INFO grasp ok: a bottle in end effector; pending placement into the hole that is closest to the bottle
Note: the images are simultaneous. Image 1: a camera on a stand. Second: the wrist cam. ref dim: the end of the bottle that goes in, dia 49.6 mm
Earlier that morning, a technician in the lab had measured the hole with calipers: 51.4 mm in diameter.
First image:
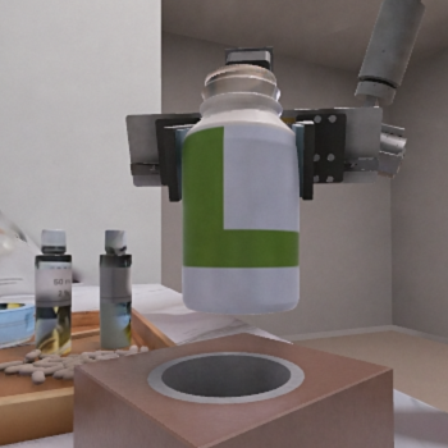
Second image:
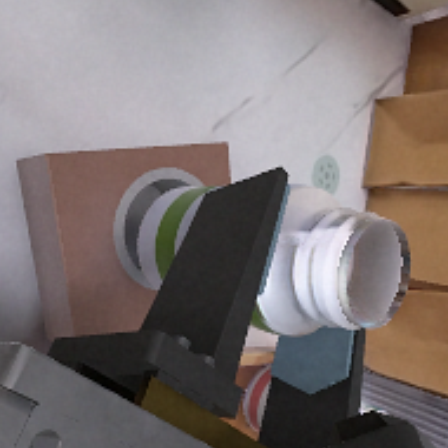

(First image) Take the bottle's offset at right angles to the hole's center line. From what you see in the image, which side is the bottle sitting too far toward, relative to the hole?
The right

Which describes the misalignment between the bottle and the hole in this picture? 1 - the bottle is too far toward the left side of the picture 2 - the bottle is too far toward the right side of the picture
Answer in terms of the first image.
2

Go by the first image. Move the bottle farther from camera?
No
